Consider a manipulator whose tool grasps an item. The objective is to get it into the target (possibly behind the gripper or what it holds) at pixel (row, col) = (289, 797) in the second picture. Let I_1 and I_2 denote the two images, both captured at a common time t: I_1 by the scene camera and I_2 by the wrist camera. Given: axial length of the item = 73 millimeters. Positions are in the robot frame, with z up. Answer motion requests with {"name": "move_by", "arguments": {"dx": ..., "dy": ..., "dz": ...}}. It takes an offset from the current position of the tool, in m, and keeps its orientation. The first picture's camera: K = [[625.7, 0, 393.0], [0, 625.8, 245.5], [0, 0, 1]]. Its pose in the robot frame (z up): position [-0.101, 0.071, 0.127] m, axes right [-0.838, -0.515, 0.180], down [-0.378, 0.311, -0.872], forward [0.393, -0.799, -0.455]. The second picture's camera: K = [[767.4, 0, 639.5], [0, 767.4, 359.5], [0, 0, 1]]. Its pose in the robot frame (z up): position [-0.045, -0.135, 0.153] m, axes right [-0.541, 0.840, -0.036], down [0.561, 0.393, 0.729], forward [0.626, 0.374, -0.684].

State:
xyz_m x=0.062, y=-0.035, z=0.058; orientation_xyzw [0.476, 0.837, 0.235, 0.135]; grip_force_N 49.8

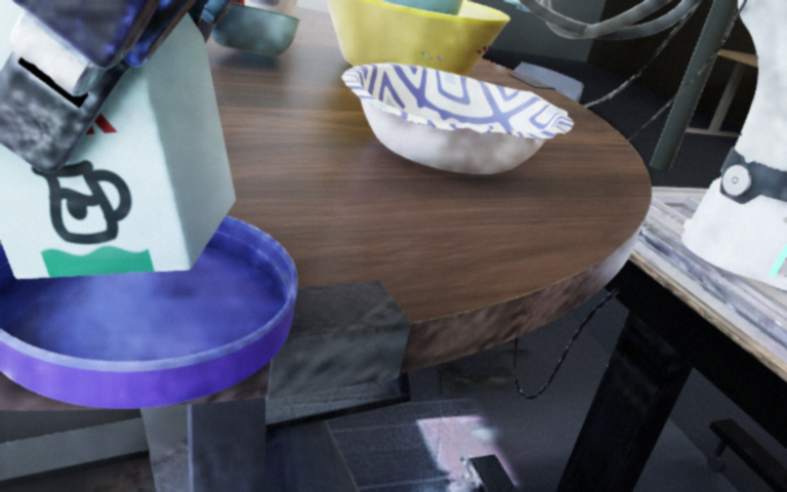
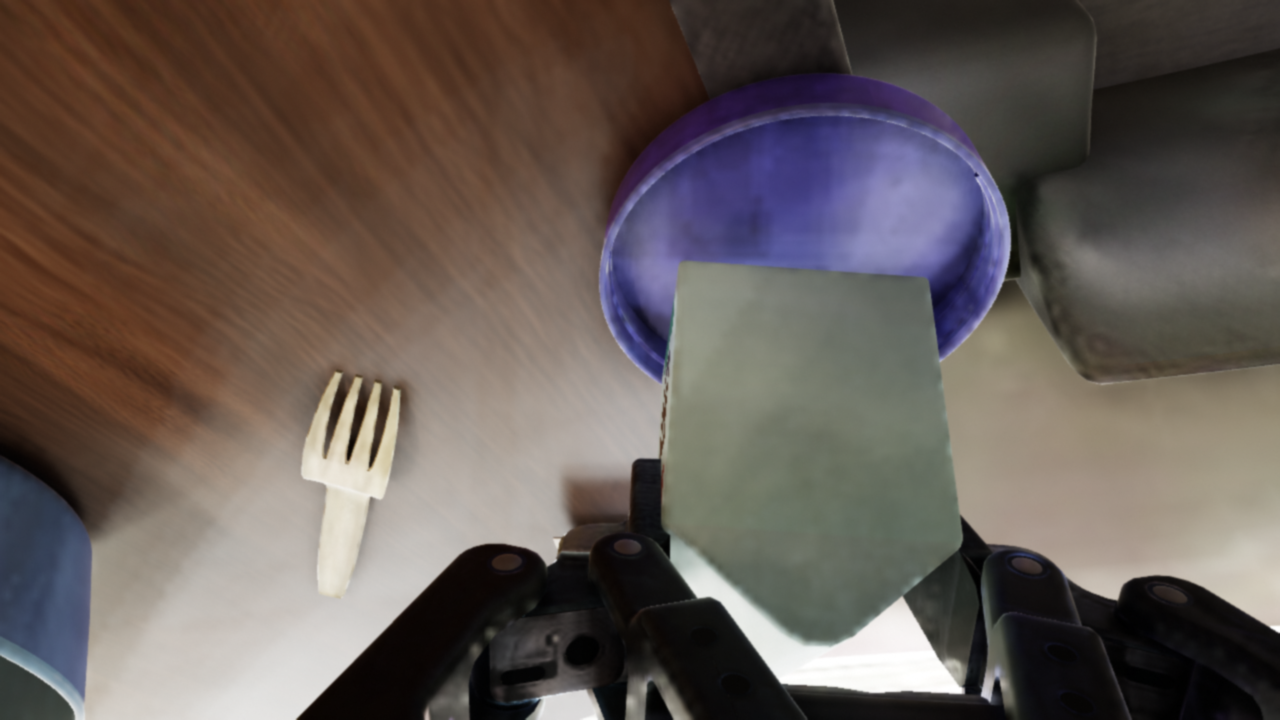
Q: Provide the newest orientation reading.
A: [0.476, 0.837, 0.235, 0.135]
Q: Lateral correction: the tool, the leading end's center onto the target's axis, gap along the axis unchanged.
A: {"name": "move_by", "arguments": {"dx": -0.006, "dy": 0.001, "dz": 0.000}}
